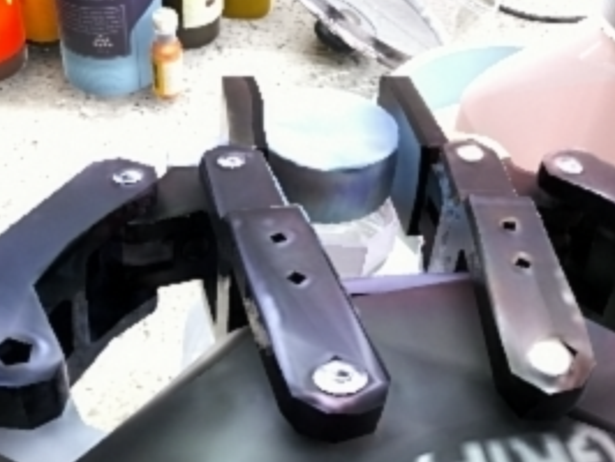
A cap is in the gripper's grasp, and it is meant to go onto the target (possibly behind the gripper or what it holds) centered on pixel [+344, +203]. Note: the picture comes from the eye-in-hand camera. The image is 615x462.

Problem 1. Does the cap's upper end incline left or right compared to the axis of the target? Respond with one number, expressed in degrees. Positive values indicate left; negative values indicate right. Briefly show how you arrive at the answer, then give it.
Bottom at x=319, y=178
10 mm back along its center line: x=324, y=141
If it were straight, that would be at x=323, y=145
The difference has a component of 0.4 px right
At about 4.65 px/mm, that's 0.4 / 4.65 = 0.1 mm
Its upper end leans asin(0.1 / 10) = 1° that way, so its bottom points left
Final answer: -1

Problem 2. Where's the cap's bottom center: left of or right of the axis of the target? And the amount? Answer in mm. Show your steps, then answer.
Bottom at x=319, y=178, target at x=344, y=203
Gap along the axis ≈ 7.4 mm
Pushed straight on, it lands at x=316, y=200
Its miss has a component of 27.8 px left
Scale that way ≈ 4.35 px/mm
Offset = 27.8 / 4.35 = 6.4 mm
Final answer: 6.4 mm left

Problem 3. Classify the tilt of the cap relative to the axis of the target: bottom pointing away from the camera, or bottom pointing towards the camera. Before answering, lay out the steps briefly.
If it were straight, the cap would be seen about 45° from end-on
It's seen about 53° from end-on
Its upper end leans 53 - 45 = 8° away from the camera, so its bottom points towards the camera
Final answer: Towards

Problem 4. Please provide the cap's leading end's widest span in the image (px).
145

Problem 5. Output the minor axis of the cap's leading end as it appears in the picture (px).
86

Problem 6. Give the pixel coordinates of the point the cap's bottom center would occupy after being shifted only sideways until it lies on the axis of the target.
x=347, y=181
